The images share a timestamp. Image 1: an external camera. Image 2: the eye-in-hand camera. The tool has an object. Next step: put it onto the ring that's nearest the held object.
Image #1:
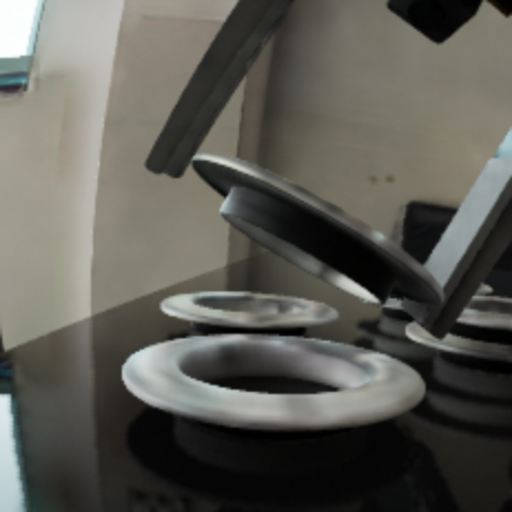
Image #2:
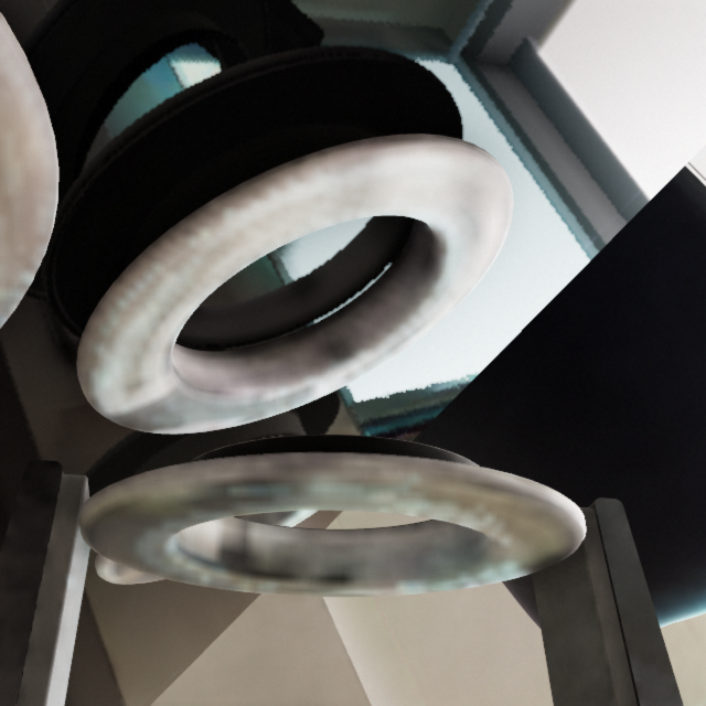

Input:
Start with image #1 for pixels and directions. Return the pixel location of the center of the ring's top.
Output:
(274, 361)
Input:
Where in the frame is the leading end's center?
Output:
(300, 260)
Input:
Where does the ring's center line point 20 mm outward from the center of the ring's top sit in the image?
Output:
(280, 269)
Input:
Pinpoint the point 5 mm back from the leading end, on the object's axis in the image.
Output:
(311, 241)
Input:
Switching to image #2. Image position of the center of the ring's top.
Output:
(316, 321)
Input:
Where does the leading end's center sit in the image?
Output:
(334, 490)
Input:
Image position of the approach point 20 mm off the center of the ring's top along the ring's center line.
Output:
(379, 441)
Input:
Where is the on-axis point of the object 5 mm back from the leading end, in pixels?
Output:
(333, 525)
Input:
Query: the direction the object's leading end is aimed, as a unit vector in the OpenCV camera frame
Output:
[0.01, -0.89, 0.45]
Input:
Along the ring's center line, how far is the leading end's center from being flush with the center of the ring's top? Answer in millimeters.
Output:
21.6 mm
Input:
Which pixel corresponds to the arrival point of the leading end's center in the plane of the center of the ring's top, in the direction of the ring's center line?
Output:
(271, 362)
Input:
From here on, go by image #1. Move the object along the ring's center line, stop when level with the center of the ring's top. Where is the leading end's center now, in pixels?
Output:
(294, 352)
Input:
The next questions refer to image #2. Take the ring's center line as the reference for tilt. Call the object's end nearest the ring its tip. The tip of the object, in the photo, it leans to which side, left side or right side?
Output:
right
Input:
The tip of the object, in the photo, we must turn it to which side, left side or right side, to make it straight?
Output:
left
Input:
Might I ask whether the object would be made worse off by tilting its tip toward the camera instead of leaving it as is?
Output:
No
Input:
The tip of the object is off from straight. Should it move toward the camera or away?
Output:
toward
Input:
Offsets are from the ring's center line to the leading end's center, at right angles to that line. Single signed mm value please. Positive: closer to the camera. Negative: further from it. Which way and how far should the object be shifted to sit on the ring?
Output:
5.7
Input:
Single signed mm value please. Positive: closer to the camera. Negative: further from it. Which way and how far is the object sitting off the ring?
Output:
-5.7
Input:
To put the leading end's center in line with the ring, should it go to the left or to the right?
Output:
right
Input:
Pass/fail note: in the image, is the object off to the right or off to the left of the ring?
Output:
Off to the left
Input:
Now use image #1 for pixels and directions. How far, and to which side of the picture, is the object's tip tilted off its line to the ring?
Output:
25° to the left
